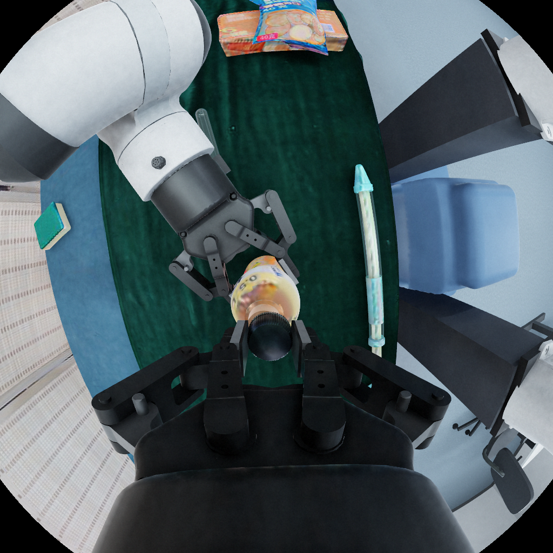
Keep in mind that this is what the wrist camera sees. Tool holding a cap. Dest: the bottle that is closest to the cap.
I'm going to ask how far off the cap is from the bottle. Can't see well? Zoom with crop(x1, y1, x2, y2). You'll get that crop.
crop(220, 270, 320, 370)
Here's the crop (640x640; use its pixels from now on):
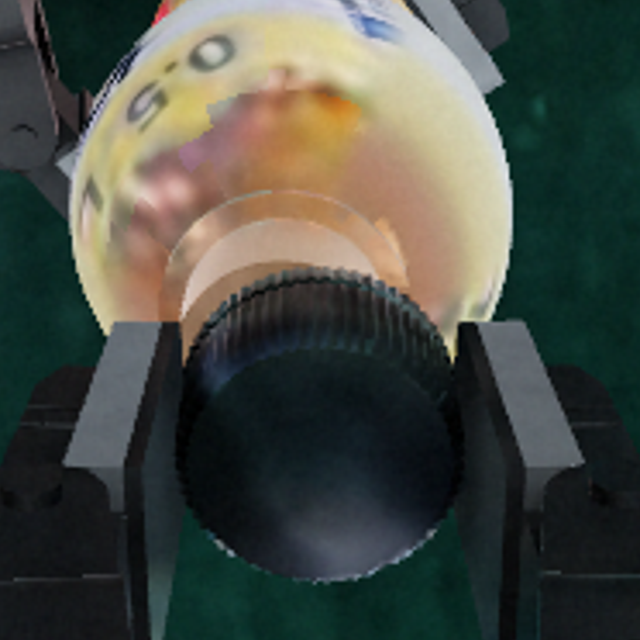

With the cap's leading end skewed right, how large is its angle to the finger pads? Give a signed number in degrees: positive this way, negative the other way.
0

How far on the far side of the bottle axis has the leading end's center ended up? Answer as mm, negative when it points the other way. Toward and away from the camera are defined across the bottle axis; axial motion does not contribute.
2

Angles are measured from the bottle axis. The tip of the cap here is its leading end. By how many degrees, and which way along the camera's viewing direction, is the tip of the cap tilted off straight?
2° toward the camera

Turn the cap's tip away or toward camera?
away
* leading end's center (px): (318, 393)
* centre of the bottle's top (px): (284, 366)
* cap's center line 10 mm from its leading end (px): (319, 436)
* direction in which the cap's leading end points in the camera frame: [-0.04, -0.22, 0.97]
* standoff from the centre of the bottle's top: 4 mm
